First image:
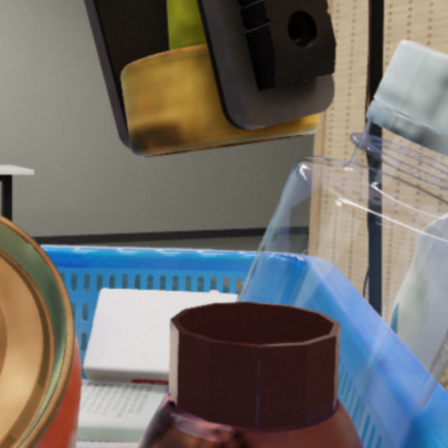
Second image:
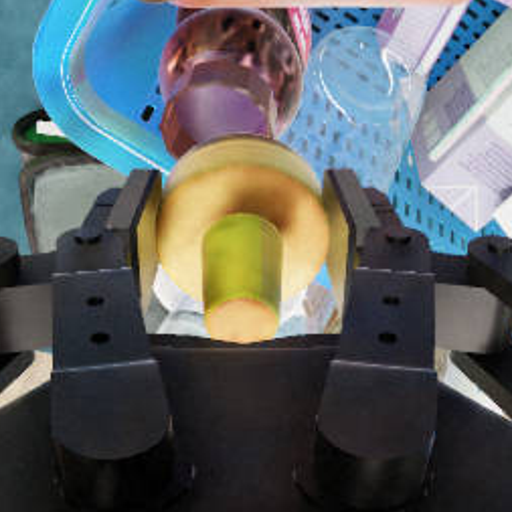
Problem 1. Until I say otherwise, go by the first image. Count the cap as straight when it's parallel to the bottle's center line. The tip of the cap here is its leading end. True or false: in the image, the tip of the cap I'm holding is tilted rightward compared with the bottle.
True
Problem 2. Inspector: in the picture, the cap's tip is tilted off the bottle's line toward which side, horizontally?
Right
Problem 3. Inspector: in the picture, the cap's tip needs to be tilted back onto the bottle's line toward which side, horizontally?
Left
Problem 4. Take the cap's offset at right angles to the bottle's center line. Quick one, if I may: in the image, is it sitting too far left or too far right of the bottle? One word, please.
left
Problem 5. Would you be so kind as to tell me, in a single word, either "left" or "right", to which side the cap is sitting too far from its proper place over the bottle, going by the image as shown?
left
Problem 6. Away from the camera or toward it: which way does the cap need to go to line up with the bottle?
toward
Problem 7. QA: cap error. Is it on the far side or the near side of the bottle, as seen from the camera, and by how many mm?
Far side, 9 mm
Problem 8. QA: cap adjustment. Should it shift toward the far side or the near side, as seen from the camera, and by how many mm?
Near side, 9 mm
